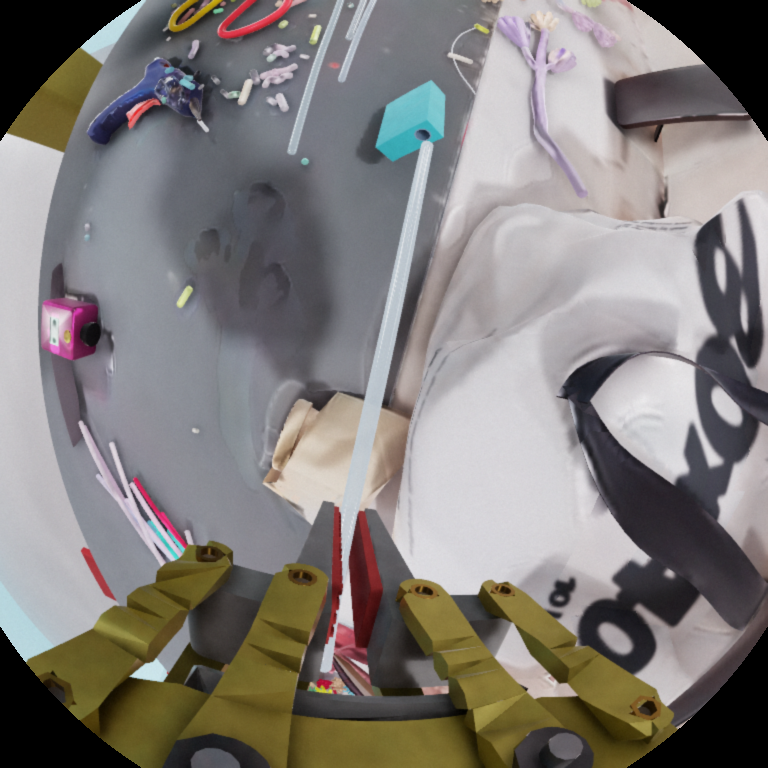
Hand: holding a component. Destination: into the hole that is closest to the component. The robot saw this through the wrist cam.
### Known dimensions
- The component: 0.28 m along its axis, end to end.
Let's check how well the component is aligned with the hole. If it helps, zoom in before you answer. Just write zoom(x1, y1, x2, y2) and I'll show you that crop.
zoom(370, 100, 470, 200)
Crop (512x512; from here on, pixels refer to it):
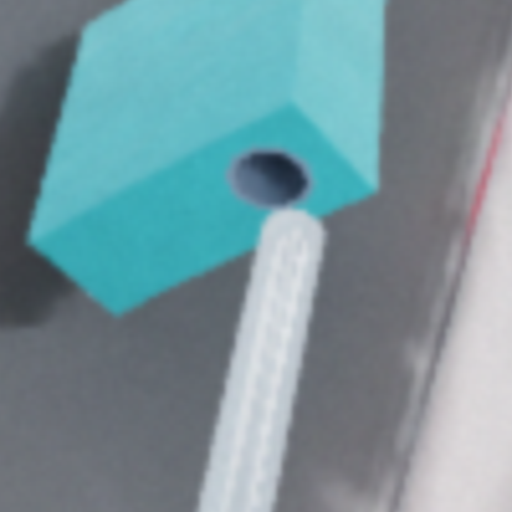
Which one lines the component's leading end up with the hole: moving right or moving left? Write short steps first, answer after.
Leading end at x=295, y=221, hole at x=269, y=178
Gap along the axis ≈ 1.1 mm
Pushed straight in, it lands at x=296, y=215
Its miss has a component of 30.3 px right
Scale that way ≈ 9.12 px/mm
Offset = 30.3 / 9.12 = 3.3 mm
Answer: Left
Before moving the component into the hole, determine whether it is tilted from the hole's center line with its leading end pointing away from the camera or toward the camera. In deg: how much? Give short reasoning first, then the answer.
If it were straight, the component would be seen about 38° from end-on
It's seen about 38° from end-on
Its back end leans 38 - 38 = 0°
Answer: 0 deg
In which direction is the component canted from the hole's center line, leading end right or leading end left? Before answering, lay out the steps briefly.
Leading end at x=295, y=221
30 mm back along its center line: x=261, y=387
If it were straight, that would be at x=278, y=391
The difference has a component of 17.1 px left
At about 9.96 px/mm, that's 17.1 / 9.96 = 1.7 mm
Its back end leans asin(1.7 / 30) = 3° that way, so its leading end points right
Answer: Right
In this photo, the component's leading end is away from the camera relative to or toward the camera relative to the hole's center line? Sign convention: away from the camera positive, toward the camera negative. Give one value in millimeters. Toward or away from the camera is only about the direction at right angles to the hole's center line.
5.2
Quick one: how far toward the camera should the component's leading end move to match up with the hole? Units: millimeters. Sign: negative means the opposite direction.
5.2
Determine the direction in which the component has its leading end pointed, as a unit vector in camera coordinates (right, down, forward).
[0.19, -0.97, 0.13]
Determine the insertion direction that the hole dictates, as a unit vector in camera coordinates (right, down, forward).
[0.13, -0.98, 0.12]
